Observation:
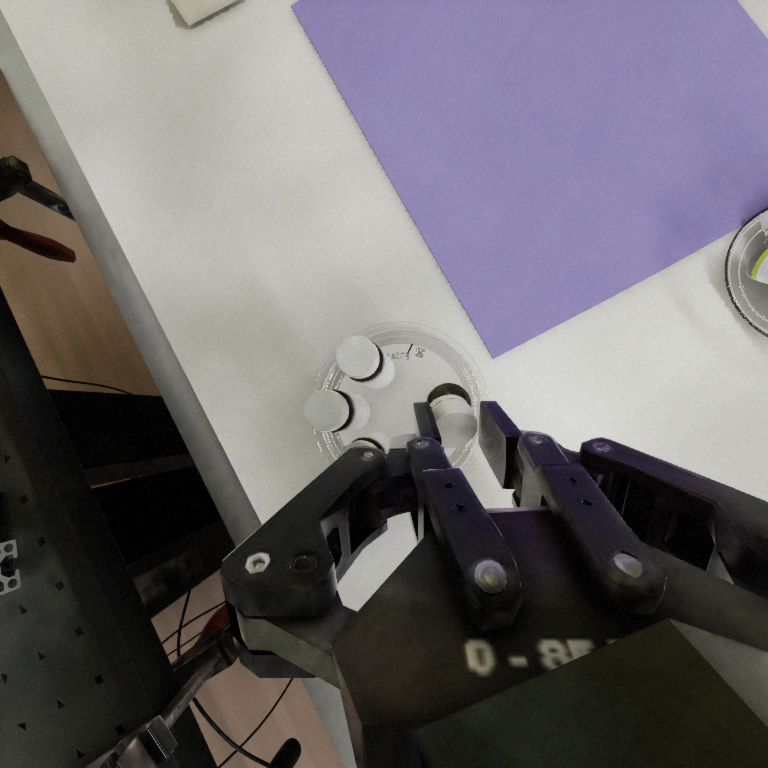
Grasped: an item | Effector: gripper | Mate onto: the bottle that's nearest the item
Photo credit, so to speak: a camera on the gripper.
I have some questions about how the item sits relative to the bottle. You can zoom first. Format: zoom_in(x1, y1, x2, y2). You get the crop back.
zoom_in(390, 350, 490, 450)
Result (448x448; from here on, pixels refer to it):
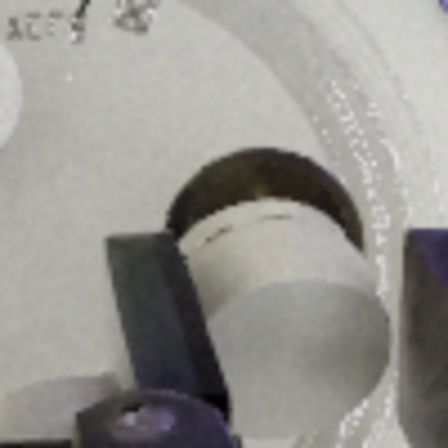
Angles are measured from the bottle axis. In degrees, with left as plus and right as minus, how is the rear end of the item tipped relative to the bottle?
-12°
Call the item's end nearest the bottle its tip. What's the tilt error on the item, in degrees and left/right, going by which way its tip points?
12° left
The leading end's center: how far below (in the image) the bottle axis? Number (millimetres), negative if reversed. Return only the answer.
3.8
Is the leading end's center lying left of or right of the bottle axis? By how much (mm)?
1.7 mm left
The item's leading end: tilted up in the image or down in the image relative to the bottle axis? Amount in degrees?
38° up
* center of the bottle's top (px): (266, 245)
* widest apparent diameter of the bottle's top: 164 px
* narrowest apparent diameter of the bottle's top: 159 px
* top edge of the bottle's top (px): (265, 164)
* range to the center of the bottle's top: 19.4 cm
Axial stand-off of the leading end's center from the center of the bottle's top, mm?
Unclear when looking along the axis: probably 3 to 23 mm. A look from the side would help.
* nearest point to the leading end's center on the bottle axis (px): (271, 242)
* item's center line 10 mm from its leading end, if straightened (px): (258, 278)
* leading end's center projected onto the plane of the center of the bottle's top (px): (251, 279)
